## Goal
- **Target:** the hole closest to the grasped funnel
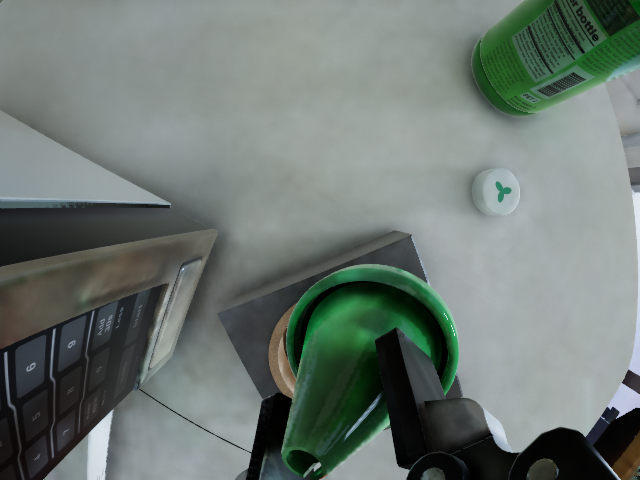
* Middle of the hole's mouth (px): (344, 359)
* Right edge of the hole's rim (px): (407, 342)
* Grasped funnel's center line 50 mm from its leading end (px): (331, 418)
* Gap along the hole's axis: 35 mm
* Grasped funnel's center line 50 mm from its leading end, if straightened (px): (399, 419)
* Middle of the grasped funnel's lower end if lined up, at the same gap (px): (349, 394)
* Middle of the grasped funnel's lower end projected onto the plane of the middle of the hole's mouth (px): (362, 319)

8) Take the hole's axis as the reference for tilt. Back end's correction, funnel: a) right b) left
a

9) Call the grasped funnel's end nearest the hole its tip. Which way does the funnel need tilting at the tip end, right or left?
Left

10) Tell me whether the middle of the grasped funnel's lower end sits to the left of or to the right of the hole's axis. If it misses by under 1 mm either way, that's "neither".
Right

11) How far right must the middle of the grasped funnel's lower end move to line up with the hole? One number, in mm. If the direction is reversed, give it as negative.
-14

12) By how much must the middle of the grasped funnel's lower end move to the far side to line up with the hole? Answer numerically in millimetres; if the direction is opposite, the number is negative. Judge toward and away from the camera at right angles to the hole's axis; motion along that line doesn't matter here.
20
